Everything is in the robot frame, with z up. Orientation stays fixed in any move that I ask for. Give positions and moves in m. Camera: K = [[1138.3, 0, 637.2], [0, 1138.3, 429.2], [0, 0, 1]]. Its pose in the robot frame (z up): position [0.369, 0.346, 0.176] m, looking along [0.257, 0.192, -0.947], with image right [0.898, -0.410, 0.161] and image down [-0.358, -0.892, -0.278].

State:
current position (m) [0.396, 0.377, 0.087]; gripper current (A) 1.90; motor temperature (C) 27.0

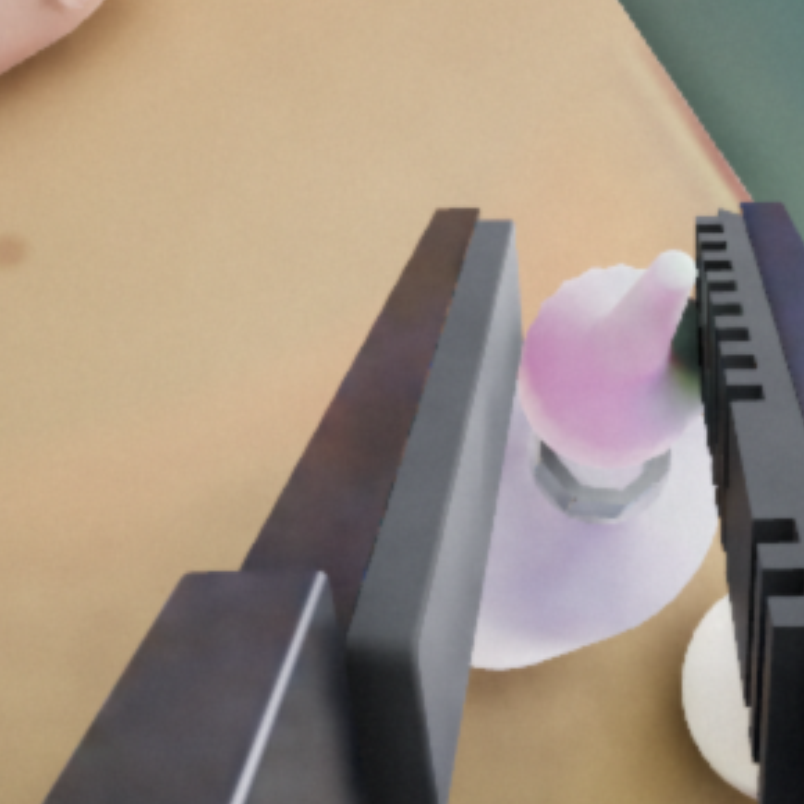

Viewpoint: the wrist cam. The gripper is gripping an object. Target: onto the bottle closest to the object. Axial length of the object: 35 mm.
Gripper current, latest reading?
1.90 A
